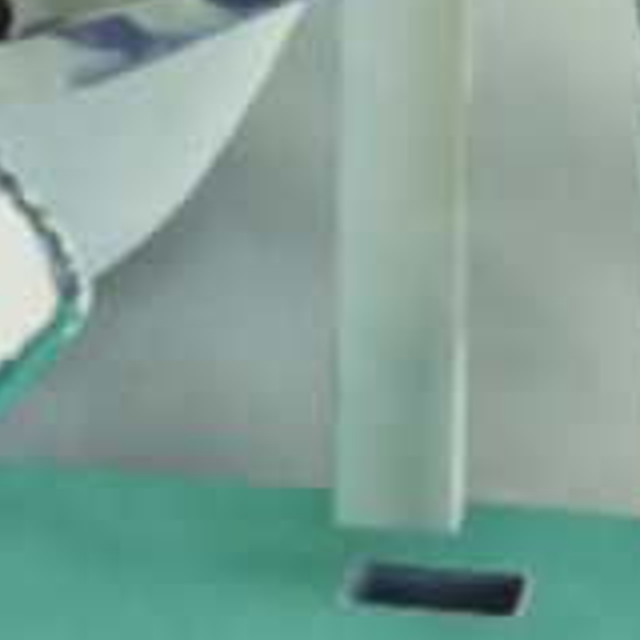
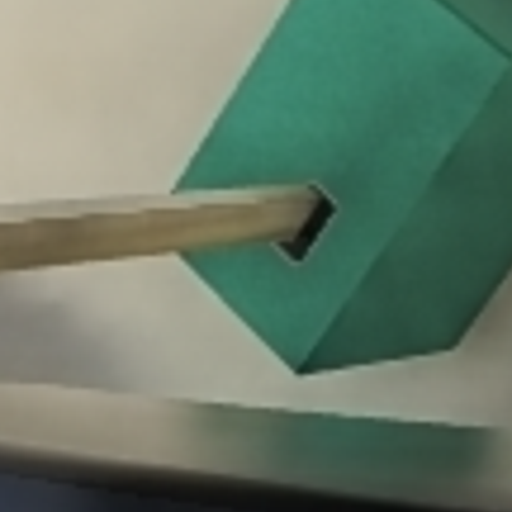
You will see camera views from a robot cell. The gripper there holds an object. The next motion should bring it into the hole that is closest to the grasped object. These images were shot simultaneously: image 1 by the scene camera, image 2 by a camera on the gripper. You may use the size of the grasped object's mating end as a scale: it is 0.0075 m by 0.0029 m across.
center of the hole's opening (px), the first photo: (436, 588)
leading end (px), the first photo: (396, 519)
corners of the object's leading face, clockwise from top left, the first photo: (337, 504), (462, 514), (455, 534), (330, 524)
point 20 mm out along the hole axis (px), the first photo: (444, 274)
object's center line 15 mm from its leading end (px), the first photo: (402, 275)
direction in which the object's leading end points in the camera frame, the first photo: [0.00, 0.89, 0.46]
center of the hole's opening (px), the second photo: (304, 223)
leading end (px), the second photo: (299, 211)
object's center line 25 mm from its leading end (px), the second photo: (193, 222)
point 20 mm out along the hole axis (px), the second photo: (215, 227)
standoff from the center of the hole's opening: 4 mm
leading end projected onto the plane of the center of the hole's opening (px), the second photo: (316, 211)
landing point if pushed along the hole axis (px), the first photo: (395, 581)

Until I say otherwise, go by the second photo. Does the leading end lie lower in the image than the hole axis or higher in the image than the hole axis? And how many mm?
higher, 2 mm

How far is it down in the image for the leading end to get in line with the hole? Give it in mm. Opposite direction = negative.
2

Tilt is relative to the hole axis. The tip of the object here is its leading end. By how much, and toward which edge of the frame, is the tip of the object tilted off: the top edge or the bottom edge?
2° toward the top edge

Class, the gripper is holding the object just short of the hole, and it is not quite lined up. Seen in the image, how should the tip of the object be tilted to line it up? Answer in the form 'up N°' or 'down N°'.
down 2°

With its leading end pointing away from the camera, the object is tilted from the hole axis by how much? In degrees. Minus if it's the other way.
3

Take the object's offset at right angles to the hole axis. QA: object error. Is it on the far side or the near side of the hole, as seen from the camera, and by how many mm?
Near side, 2 mm

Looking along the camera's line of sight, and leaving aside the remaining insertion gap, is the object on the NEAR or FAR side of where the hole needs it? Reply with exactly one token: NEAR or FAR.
NEAR

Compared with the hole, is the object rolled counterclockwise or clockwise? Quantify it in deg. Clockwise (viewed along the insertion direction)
counterclockwise, 1°
